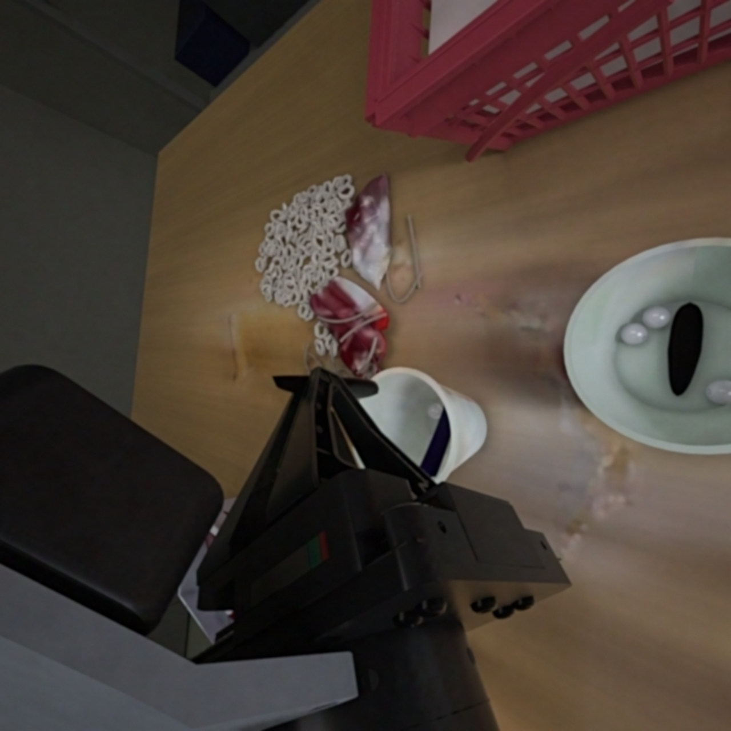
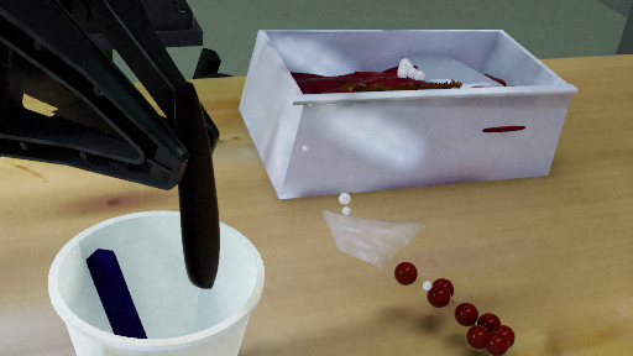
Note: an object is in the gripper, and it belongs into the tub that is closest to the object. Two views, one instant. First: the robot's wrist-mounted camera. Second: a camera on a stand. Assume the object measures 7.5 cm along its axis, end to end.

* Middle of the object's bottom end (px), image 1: [375, 390]
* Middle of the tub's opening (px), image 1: [397, 431]
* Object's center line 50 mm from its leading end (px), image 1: [315, 385]
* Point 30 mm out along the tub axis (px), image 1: [363, 435]
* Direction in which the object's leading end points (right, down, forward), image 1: [0.58, 0.09, 0.81]
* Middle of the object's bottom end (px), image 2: [205, 285]
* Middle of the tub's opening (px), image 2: [159, 270]
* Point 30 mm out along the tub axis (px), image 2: [158, 199]
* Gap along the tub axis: 10 mm
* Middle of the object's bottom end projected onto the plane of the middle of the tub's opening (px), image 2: [204, 308]
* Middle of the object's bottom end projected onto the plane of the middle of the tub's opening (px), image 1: [385, 390]
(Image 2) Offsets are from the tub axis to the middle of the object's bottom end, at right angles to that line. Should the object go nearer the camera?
No
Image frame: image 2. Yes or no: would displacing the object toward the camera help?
No
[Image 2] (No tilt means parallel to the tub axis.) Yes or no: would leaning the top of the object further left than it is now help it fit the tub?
no
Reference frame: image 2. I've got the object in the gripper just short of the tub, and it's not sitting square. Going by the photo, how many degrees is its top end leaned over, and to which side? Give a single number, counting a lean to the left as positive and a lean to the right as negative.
5°
